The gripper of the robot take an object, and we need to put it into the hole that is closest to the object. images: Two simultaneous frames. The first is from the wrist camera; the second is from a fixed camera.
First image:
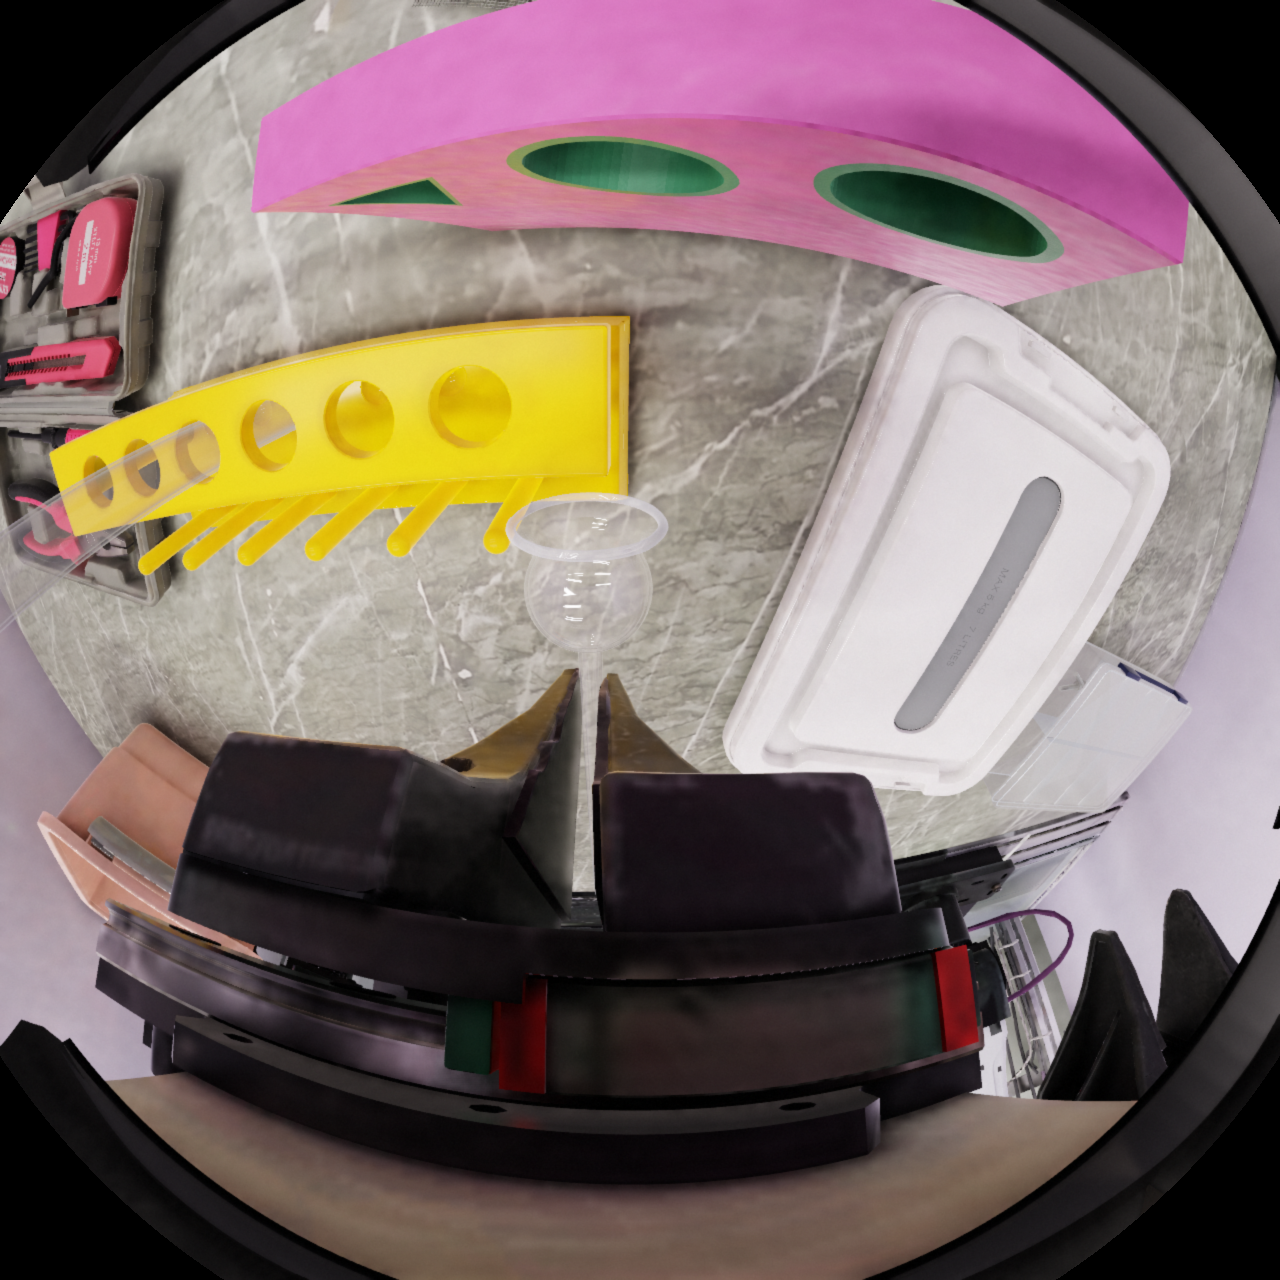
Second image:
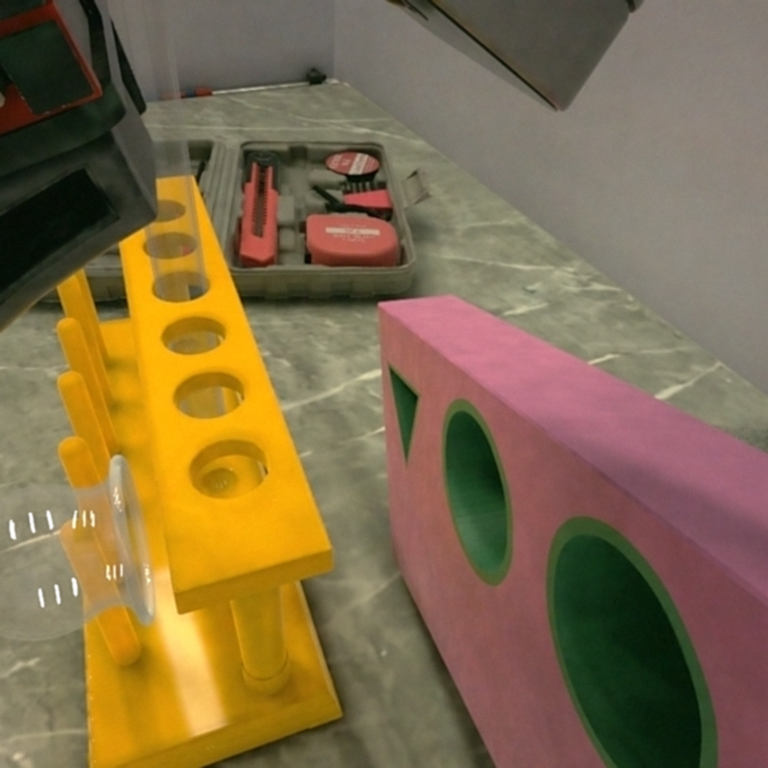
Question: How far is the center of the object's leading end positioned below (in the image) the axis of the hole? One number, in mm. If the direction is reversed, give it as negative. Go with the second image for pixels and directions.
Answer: -2.8
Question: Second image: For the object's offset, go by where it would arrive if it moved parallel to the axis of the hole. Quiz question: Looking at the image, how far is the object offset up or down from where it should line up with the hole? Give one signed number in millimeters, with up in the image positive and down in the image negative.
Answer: +2.8 mm
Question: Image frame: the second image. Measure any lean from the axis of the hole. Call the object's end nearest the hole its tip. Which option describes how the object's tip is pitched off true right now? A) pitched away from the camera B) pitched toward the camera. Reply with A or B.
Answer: A
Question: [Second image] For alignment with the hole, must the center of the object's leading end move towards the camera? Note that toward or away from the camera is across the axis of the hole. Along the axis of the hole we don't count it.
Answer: no
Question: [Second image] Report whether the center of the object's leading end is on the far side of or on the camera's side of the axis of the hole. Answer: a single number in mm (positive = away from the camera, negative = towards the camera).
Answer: -5.0
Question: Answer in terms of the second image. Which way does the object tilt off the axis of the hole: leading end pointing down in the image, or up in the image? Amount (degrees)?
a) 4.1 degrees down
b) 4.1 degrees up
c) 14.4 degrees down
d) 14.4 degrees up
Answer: b
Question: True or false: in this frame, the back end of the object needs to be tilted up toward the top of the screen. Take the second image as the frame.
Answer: True
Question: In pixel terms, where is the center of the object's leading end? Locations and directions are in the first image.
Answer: (587,518)
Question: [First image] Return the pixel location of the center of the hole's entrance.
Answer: (623,170)
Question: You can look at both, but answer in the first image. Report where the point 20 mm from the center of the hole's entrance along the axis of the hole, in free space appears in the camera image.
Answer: (611,256)
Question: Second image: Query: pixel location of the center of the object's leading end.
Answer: (139,537)
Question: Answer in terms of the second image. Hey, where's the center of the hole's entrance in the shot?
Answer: (472,490)
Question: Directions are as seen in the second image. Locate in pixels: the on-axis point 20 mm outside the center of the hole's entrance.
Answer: (395,504)
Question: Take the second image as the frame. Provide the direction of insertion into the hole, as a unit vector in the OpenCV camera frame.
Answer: [0.97, -0.13, 0.22]
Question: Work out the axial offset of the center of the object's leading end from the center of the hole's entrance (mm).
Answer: 78.0 mm
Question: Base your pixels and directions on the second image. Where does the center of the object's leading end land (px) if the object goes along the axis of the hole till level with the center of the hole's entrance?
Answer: (477,477)
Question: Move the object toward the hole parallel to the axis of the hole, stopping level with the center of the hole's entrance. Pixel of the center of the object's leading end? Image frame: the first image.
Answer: (626,163)
